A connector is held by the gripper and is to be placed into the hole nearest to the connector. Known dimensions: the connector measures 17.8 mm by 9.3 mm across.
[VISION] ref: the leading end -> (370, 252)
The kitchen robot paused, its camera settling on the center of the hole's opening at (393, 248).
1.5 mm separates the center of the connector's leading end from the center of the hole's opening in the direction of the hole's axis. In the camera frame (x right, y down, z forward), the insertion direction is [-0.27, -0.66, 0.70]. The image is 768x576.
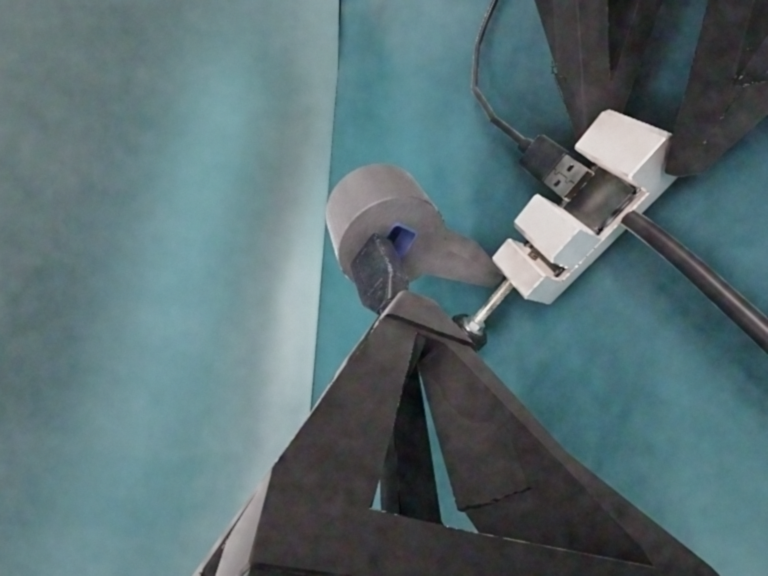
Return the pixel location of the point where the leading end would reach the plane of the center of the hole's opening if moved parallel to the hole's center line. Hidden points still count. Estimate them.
(369, 250)
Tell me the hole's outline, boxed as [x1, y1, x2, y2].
[370, 224, 417, 269]
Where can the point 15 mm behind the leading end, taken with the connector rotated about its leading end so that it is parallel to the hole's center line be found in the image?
(380, 278)
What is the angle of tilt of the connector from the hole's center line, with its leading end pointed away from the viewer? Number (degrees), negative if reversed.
1
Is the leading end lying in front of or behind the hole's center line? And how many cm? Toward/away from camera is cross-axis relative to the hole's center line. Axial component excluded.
0.44 cm in front
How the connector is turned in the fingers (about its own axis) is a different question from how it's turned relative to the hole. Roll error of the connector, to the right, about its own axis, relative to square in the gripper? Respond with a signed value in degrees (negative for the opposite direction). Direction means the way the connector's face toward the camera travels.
11
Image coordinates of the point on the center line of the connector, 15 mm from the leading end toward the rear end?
(379, 277)
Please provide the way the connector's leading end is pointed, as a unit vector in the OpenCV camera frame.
[-0.26, -0.66, 0.71]
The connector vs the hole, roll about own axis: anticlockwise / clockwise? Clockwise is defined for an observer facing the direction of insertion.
clockwise
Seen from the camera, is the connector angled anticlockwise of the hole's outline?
No
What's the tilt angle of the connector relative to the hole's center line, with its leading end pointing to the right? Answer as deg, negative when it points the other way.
1
